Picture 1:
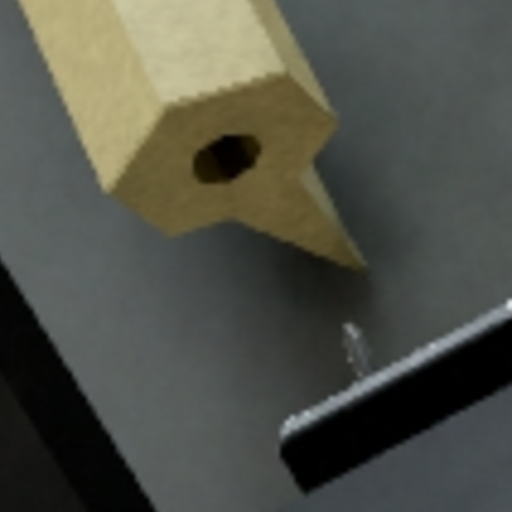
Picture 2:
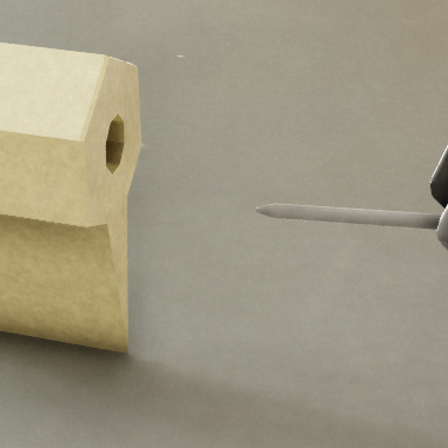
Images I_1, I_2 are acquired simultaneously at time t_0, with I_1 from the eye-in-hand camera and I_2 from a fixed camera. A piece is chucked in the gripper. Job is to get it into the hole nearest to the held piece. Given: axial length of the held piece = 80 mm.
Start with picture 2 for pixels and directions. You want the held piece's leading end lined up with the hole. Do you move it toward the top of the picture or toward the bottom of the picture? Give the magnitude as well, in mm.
up, 6.3 mm

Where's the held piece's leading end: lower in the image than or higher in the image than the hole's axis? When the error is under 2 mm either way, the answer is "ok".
lower

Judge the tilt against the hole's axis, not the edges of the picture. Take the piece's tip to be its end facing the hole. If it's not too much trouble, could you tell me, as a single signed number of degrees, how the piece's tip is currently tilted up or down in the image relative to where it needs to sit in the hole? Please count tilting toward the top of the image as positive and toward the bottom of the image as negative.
-4°

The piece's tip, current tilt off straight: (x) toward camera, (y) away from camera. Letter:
y

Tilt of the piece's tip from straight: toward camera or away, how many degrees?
Away, 4°

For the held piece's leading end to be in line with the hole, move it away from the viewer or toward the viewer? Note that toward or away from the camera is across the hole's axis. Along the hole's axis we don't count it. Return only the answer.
toward

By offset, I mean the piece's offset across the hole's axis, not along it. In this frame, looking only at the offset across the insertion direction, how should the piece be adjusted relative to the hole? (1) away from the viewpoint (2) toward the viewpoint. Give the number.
2
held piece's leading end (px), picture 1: (346,323)
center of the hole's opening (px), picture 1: (226,159)
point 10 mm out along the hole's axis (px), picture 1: (261,230)
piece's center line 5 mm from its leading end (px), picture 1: (363,360)
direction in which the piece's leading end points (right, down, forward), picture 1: [-0.40, -0.74, 0.54]
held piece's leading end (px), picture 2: (255,209)
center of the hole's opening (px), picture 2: (115,144)
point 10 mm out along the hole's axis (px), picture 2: (183,153)
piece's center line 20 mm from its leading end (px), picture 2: (396,219)
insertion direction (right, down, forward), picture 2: [-0.96, -0.17, 0.20]
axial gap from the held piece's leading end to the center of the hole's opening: 20.1 mm
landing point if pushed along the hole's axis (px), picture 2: (122,190)
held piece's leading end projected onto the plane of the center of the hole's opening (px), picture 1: (274,180)

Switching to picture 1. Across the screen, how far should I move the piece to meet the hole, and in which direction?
3.6 mm to the left
